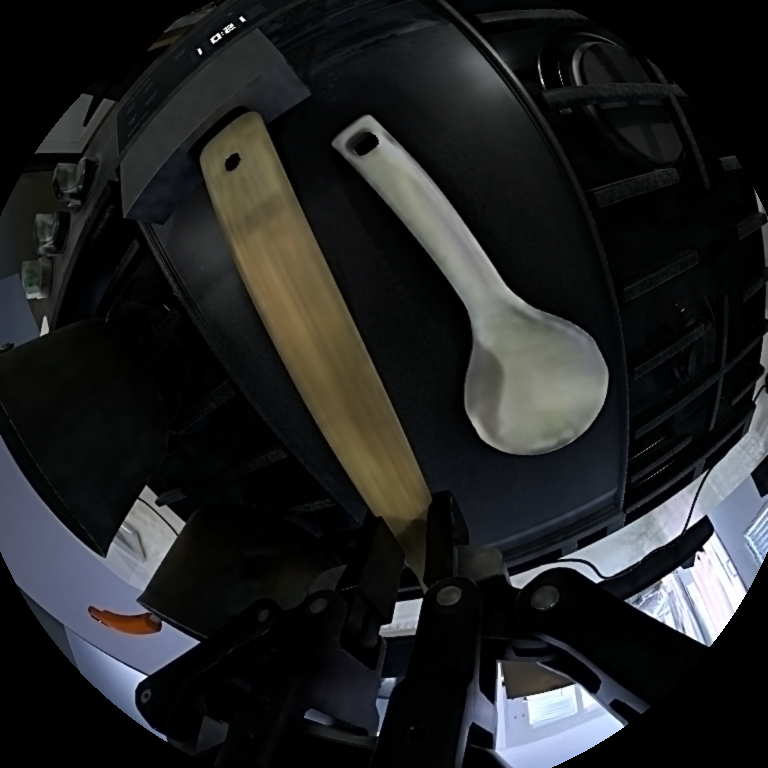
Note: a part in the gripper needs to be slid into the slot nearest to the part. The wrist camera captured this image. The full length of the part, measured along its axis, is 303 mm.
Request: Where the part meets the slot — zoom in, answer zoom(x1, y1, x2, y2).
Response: zoom(40, 0, 410, 370)
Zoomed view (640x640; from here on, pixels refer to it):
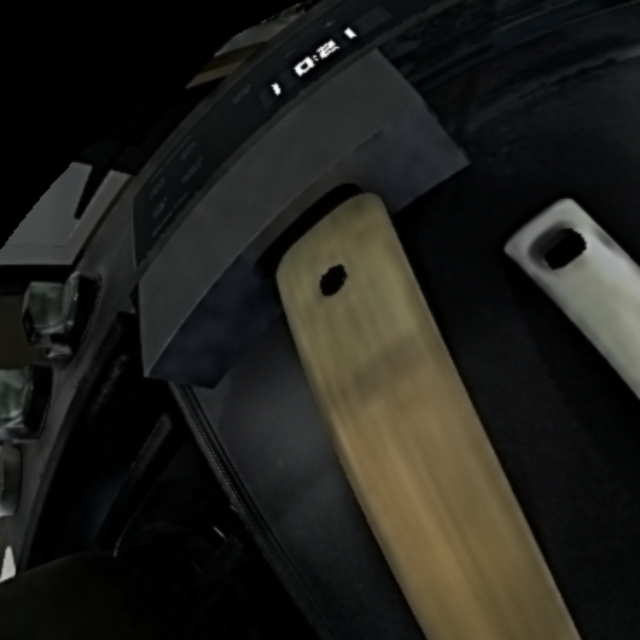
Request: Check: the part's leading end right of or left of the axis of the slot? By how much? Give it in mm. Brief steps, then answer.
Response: Leading end at (322, 230), slot at (303, 231)
Gap along the axis ≈ 2.4 mm
Pushed straight in, it lands at (320, 224)
Its miss has a component of 18.2 px right
Scale that way ≈ 5.11 px/mm
Offset = 18.2 / 5.11 = 3.6 mm
Answer: Right, 3.6 mm
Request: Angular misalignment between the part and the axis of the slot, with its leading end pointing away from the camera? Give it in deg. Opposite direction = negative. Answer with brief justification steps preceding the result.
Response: If it were straight, the part would be seen about 37° from end-on
It's seen about 42° from end-on
Its back end leans 42 - 37 = 5° farther from the camera, so its leading end points closer to the camera
Answer: -5
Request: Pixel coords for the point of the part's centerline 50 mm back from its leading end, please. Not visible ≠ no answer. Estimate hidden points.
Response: (400, 418)
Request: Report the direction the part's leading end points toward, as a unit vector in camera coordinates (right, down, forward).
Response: [-0.43, -0.89, -0.18]
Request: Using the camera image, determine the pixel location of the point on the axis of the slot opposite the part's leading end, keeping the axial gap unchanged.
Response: (305, 237)
